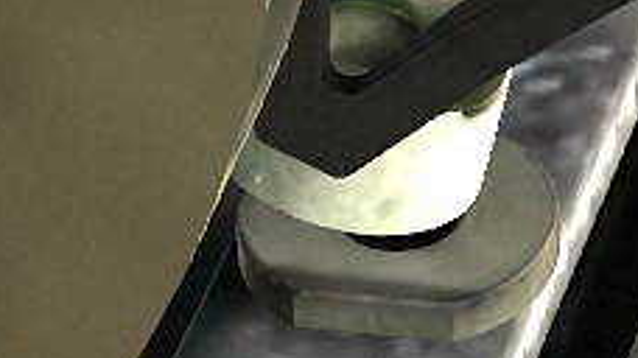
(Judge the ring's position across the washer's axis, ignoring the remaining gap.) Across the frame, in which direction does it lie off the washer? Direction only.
left
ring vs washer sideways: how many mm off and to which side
7 mm, left
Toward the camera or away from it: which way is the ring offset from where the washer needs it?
Away
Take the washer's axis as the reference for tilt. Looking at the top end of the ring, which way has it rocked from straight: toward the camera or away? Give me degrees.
Away from the camera, 4°
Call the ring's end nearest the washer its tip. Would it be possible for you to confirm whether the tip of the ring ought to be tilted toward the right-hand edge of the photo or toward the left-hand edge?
It ought to be tilted toward the right-hand edge.
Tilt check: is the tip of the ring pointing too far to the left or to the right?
left
